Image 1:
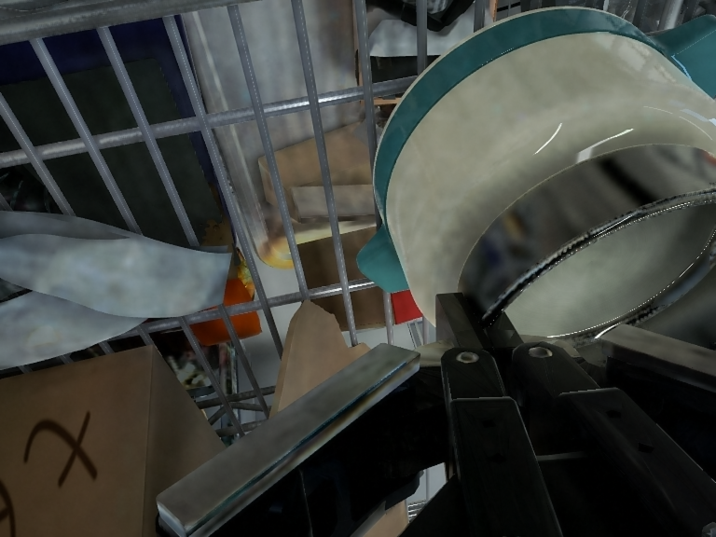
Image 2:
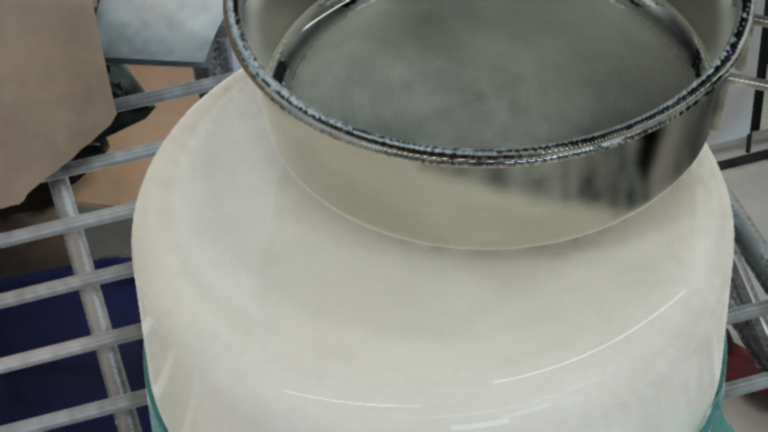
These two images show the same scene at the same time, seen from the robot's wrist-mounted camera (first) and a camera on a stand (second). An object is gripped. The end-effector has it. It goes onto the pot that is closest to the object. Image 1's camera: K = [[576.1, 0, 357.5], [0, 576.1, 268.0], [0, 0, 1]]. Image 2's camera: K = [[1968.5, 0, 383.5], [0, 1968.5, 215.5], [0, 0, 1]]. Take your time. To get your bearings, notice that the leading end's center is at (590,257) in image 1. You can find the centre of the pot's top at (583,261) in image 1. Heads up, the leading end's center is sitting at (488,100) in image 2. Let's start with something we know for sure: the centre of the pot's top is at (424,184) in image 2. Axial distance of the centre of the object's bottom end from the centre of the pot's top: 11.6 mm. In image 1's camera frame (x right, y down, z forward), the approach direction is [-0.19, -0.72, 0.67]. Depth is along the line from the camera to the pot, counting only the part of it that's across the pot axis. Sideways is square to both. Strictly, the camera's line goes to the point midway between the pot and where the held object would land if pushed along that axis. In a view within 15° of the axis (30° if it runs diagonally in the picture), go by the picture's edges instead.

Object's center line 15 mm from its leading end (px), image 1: (613,293)
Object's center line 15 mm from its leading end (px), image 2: (487,40)
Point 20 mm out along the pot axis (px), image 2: (421,106)
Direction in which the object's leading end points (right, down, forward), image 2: [0.04, 0.72, 0.69]
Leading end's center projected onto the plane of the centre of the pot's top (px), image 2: (488,144)
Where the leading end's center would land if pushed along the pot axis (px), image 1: (573,232)
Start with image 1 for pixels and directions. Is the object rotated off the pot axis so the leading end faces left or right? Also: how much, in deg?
0 degrees
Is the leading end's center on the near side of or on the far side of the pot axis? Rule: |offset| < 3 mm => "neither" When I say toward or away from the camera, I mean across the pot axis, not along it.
Near side
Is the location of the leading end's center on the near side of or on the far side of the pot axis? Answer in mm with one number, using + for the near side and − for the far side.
+17.0
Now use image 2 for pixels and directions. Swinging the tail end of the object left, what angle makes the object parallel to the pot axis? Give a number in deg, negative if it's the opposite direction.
0
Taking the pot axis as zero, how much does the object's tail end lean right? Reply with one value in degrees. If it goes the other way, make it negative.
0
